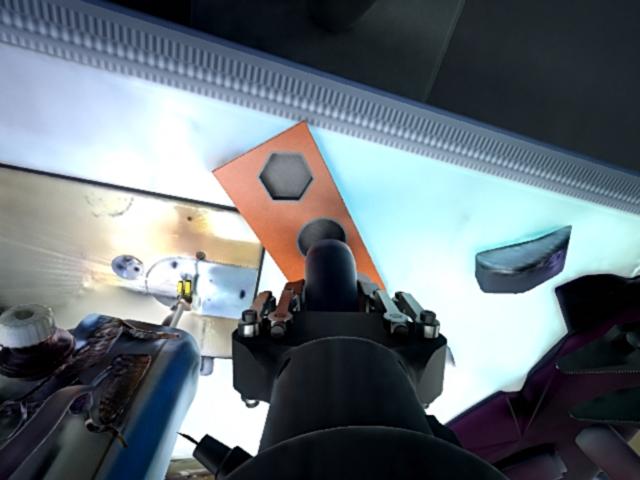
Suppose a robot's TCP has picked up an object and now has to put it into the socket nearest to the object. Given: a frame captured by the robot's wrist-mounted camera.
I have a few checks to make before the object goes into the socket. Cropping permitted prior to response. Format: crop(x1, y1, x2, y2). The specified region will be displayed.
crop(220, 170, 380, 330)
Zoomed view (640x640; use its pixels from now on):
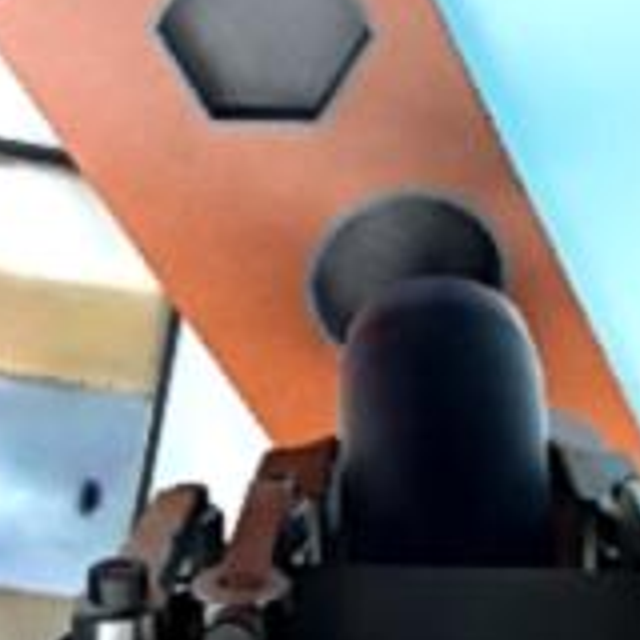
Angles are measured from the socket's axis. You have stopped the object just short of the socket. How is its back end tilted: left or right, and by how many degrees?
Left, 9°
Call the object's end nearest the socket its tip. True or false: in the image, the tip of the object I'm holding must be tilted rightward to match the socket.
False
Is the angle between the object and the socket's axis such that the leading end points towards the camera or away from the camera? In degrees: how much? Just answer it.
towards, 9 degrees
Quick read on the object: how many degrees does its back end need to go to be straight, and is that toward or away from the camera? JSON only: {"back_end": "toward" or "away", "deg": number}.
{"back_end": "toward", "deg": 9}
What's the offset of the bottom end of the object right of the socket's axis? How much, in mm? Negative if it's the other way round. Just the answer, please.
2.7
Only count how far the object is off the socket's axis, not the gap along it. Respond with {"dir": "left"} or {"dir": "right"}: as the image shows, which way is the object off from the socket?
{"dir": "right"}
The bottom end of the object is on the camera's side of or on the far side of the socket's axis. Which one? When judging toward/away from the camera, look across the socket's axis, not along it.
far side
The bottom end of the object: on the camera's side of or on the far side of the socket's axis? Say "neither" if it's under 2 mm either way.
far side
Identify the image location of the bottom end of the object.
(437, 343)
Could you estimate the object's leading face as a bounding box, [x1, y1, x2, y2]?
[348, 272, 527, 407]
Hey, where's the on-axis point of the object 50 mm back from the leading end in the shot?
(444, 517)
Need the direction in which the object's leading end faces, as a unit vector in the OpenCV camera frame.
[0.00, -0.61, 0.79]
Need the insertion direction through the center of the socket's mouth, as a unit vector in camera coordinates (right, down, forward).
[-0.12, -0.45, 0.88]
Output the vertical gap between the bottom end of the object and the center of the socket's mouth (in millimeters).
11.3 mm
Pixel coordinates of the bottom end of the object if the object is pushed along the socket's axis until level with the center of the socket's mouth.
(430, 319)
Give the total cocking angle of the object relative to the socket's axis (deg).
13 degrees
